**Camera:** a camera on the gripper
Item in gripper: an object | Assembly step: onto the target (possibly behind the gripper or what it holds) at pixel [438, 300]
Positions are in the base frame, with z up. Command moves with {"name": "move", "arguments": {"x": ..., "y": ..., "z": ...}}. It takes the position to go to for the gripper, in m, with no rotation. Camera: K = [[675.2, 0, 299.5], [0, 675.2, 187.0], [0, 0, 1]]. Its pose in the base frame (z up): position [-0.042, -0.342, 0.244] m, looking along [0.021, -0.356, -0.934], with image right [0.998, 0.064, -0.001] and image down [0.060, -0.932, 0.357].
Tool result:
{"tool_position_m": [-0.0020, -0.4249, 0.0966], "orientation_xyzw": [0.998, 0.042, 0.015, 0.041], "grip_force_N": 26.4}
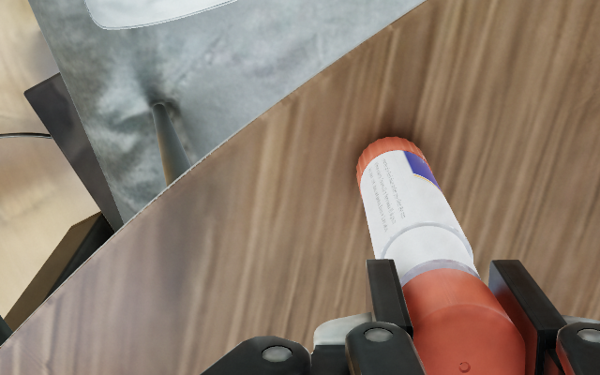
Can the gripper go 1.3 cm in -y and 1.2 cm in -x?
{"name": "move", "arguments": {"x": -0.0140, "y": -0.4379, "z": 0.0966}}

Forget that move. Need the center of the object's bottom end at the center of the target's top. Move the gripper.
{"name": "move", "arguments": {"x": -0.0027, "y": -0.4221, "z": 0.0919}}
